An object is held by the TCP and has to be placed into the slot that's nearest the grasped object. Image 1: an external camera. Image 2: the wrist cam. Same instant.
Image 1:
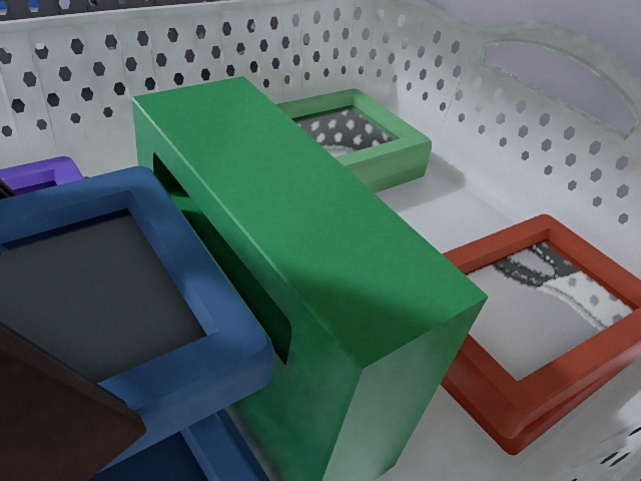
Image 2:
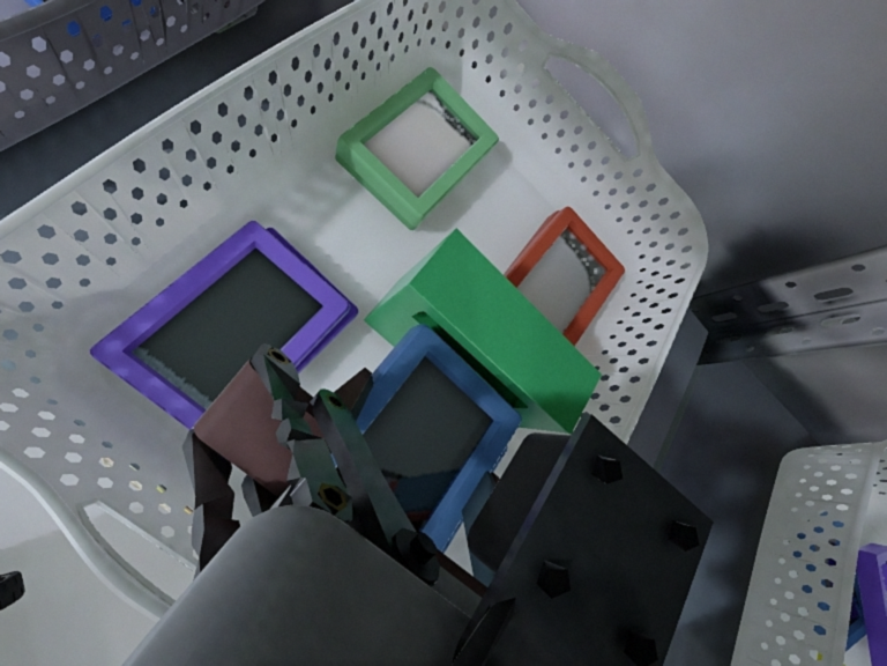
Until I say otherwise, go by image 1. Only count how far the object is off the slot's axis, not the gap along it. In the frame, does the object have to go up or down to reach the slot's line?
It has to go up in the frame.
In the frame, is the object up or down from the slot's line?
It's down from the line in the frame.
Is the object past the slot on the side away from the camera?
No
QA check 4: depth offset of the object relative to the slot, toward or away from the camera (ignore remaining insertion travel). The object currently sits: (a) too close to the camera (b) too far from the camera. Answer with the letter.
a
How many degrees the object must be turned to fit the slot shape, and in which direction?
2° counterclockwise
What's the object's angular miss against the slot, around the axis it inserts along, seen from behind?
2 degrees clockwise
